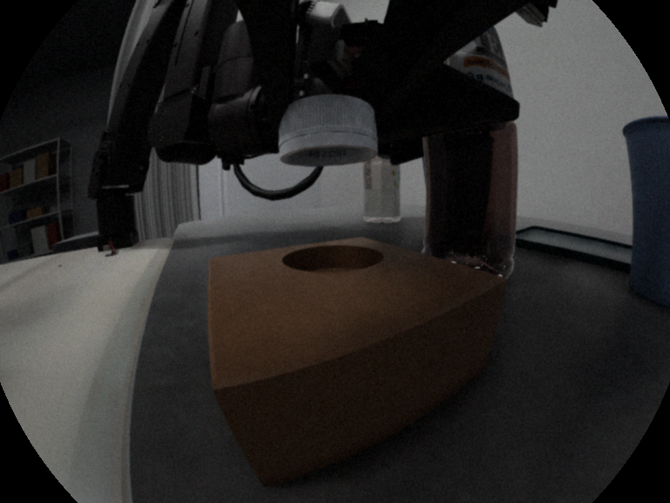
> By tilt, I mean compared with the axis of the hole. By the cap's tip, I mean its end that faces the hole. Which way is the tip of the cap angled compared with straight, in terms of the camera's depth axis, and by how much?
Toward the camera, 4°
